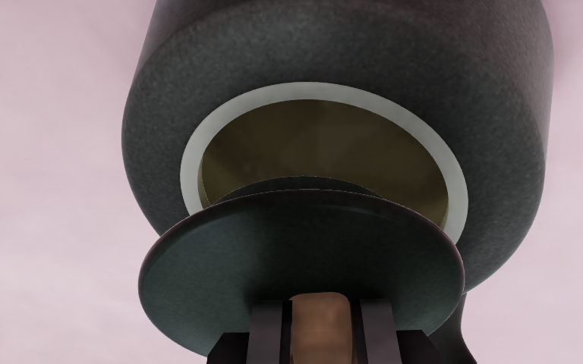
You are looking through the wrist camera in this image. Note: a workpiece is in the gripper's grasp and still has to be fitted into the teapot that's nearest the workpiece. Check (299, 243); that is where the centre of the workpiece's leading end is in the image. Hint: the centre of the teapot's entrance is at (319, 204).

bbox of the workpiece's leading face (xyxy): [193, 175, 405, 298]
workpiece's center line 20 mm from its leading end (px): (302, 335)
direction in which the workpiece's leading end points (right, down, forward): [-0.02, -0.76, 0.65]
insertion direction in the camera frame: [0.17, -0.66, 0.73]
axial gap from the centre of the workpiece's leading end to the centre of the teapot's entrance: 7 mm
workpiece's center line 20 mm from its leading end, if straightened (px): (281, 326)
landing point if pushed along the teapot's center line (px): (304, 218)
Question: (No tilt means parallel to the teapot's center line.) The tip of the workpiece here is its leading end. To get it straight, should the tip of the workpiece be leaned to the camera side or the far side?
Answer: Lean it 7° to the far side.
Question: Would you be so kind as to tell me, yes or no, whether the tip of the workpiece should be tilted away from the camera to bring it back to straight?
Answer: Yes
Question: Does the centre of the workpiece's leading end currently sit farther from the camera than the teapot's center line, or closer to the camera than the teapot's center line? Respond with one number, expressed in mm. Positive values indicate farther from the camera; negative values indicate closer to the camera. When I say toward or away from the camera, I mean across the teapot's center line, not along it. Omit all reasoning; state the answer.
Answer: 5
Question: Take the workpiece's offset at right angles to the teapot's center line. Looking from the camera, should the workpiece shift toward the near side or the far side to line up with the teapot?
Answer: Near side
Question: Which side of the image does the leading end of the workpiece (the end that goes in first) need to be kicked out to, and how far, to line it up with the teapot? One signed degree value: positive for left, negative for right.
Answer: -12°
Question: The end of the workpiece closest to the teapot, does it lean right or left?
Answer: It leans left.
